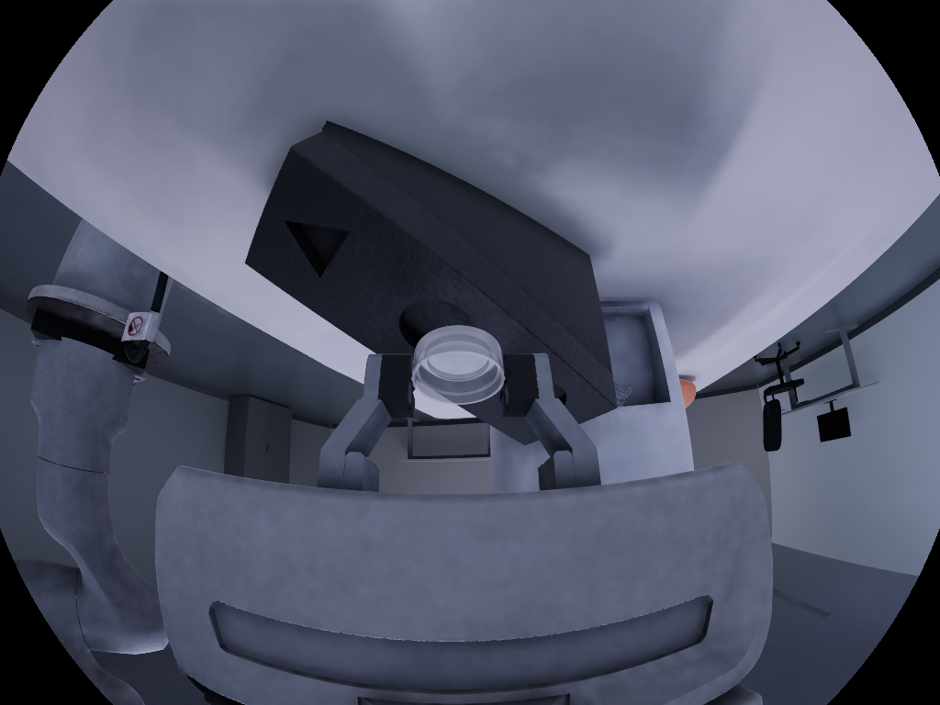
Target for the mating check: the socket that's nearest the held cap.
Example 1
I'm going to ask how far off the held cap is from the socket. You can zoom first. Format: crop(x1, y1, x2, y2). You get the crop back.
crop(350, 220, 560, 430)
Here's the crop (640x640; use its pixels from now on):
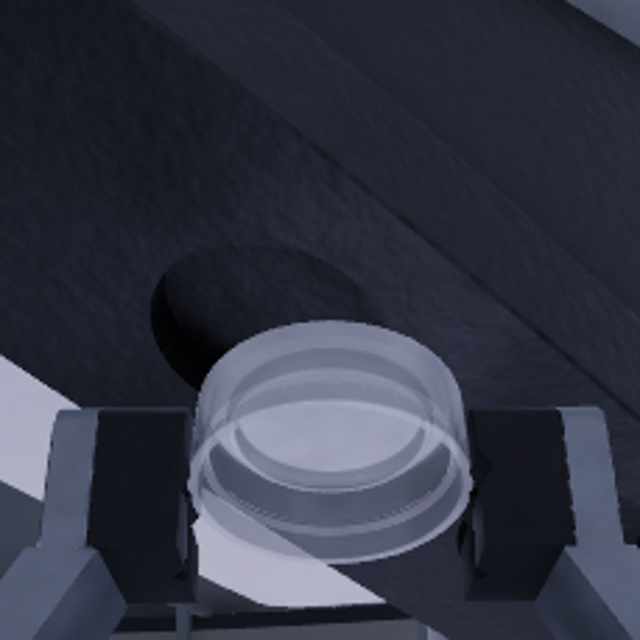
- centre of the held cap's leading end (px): [329, 408]
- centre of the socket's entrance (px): [266, 337]
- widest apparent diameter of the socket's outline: 242 px
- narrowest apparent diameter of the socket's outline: 172 px
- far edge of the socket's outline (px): [248, 414]
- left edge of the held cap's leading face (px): [199, 391]
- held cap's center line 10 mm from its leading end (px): [330, 477]
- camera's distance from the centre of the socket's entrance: 14.1 cm
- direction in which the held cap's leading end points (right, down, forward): [-0.02, -0.77, 0.63]
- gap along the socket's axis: 15.7 mm
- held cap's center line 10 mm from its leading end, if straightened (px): [314, 473]
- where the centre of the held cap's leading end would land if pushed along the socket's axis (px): [350, 320]
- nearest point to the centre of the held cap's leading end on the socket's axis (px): [239, 423]
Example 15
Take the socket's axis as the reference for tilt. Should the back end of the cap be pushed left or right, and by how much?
Left, 10°
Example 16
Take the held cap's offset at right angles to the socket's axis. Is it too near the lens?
Yes
